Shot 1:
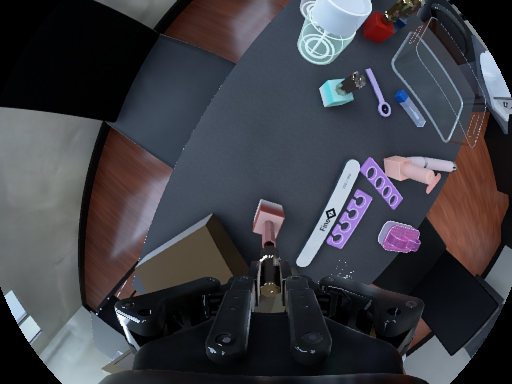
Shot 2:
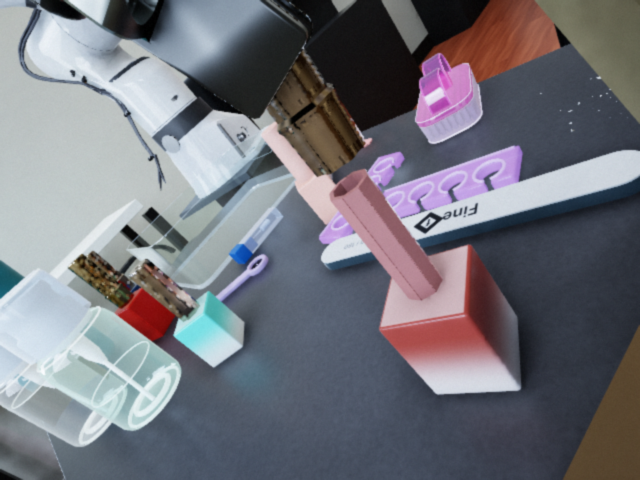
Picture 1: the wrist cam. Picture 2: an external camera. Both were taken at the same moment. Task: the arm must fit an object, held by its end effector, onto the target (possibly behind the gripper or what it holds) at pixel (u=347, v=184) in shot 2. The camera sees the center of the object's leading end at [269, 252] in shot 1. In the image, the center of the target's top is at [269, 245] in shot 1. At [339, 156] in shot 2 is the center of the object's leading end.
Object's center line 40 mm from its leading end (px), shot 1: [270, 283]
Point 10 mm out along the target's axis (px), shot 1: [269, 251]
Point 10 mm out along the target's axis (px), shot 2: [327, 157]
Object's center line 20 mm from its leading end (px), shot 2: [295, 93]
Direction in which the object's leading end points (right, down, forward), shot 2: [0.58, 0.70, 0.42]
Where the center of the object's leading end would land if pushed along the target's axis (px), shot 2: [356, 178]
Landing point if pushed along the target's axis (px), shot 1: [269, 248]

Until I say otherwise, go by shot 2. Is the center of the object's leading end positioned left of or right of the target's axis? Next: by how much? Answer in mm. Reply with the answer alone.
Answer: Right, 2.8 mm

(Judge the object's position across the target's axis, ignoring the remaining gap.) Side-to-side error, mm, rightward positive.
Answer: 2.8 mm

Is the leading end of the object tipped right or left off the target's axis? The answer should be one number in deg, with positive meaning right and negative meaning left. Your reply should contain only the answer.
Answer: -1

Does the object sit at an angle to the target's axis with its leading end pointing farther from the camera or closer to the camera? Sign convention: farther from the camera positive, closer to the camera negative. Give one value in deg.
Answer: 0

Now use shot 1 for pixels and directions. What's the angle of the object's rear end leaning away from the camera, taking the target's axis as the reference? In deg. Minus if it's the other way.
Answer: 1
